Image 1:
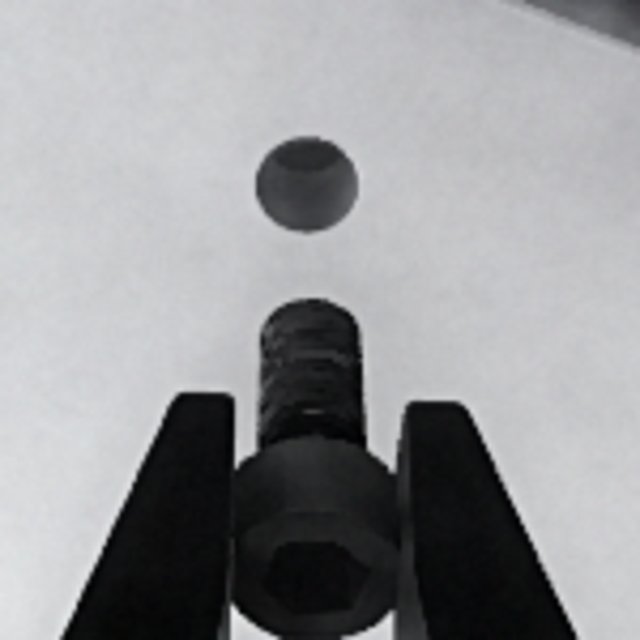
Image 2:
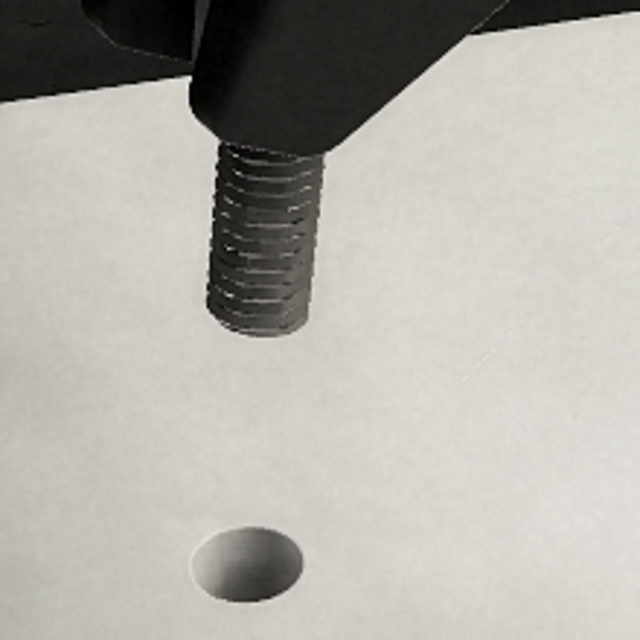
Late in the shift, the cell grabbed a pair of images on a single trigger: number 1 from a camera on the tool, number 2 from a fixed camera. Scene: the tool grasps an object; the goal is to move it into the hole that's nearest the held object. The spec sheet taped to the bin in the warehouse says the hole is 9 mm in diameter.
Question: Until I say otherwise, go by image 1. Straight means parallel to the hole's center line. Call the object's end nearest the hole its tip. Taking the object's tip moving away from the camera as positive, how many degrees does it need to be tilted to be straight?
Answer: 8°

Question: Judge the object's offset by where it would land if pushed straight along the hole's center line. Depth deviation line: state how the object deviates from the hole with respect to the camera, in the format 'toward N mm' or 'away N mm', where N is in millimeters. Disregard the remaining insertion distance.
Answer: away 2.3 mm

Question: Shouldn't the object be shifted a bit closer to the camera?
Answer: Yes
